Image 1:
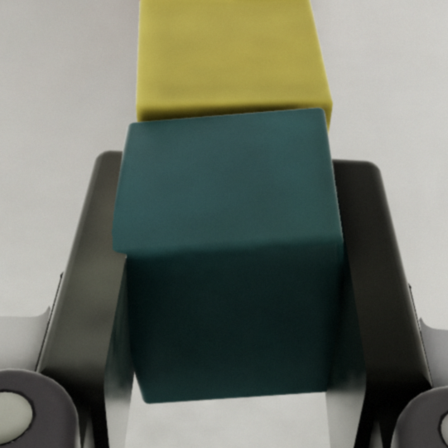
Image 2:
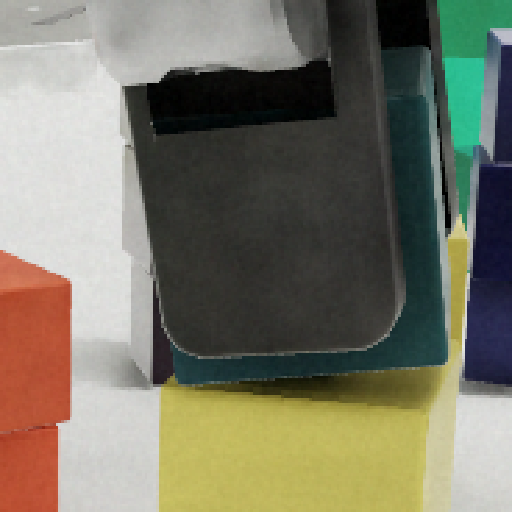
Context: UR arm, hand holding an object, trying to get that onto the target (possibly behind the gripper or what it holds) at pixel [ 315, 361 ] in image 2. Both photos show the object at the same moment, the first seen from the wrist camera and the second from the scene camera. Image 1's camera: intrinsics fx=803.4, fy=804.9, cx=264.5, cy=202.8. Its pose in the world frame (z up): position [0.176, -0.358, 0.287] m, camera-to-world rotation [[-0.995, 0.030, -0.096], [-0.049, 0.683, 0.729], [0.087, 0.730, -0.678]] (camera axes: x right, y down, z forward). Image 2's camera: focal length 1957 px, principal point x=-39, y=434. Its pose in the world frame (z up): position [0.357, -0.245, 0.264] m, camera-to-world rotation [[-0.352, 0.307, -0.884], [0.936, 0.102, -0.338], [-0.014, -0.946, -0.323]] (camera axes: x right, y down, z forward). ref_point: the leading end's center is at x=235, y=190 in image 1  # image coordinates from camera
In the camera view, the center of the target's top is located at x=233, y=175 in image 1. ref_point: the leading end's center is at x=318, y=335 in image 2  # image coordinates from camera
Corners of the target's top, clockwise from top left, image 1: x=133, y=105, x=335, y=101, x=316, y=233, x=145, y=239
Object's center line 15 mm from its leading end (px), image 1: x=234, y=266
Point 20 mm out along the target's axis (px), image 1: x=243, y=290
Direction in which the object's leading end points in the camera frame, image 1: [-0.02, -0.63, 0.77]
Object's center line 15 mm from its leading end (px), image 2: x=303, y=188
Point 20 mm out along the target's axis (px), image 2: x=324, y=163
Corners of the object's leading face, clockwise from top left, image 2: x=205, y=306, x=451, y=285, x=450, y=368, x=175, y=389
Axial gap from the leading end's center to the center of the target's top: 0.27 cm
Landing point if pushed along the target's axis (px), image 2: x=317, y=361
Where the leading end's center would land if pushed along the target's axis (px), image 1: x=234, y=176

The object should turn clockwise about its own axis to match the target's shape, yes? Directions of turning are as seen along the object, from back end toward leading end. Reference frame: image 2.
Yes

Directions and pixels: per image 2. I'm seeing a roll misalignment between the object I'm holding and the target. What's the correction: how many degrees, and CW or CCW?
7° CW

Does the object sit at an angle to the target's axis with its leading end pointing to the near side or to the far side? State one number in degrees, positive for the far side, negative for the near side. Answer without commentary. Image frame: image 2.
3

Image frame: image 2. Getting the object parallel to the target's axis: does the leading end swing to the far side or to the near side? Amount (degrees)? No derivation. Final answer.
3° to the near side

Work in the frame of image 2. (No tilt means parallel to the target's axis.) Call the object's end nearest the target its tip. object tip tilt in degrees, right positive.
8

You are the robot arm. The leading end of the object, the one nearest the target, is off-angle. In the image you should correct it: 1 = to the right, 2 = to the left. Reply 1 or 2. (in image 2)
2
